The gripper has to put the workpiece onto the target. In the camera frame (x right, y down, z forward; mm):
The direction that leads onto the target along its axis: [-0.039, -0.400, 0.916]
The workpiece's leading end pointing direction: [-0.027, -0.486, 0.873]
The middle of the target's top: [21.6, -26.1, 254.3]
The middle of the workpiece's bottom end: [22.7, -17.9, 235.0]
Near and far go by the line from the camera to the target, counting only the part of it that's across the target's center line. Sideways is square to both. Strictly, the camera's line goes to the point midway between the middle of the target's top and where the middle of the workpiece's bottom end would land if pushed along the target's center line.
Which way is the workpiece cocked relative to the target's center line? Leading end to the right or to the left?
Right
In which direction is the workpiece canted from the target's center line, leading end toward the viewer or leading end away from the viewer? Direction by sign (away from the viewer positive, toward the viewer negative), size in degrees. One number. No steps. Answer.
-5
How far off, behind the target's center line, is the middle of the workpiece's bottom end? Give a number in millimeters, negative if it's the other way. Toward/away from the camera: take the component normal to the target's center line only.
-0.2
